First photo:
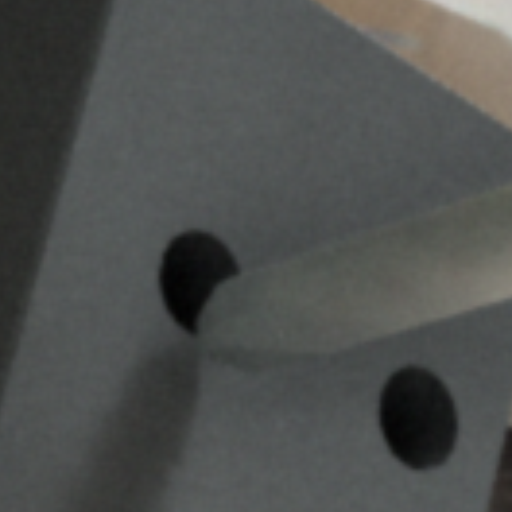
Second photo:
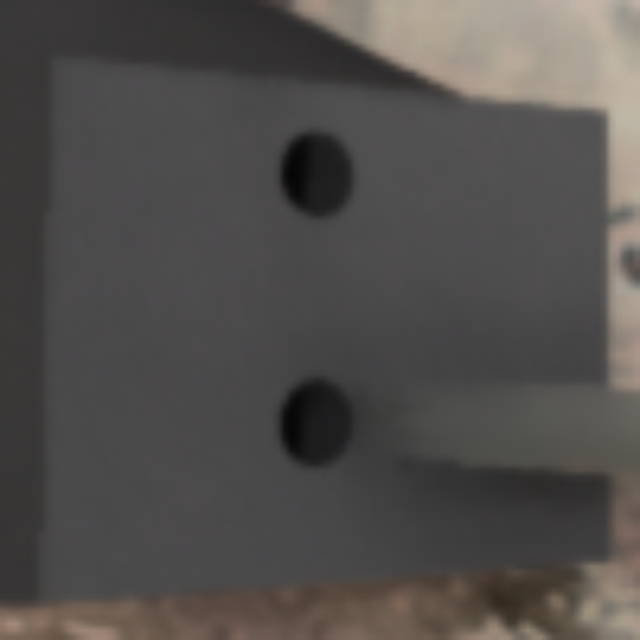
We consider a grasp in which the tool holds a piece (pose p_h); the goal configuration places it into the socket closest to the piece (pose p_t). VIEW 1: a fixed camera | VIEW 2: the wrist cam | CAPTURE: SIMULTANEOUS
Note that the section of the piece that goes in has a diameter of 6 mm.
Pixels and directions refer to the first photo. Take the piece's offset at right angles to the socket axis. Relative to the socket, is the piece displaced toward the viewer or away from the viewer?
Toward the viewer
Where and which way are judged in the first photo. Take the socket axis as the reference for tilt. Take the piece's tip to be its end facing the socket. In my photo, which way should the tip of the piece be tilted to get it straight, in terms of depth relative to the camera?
Toward the camera
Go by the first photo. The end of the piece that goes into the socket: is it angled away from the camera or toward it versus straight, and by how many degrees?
Away from the camera, 4°
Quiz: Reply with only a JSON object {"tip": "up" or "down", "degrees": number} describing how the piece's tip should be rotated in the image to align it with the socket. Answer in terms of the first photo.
{"tip": "up", "degrees": 2}
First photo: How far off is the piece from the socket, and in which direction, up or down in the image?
3.2 mm down
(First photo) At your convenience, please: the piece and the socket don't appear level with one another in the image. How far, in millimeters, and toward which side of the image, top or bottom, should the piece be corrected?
Toward the top, 3.2 mm
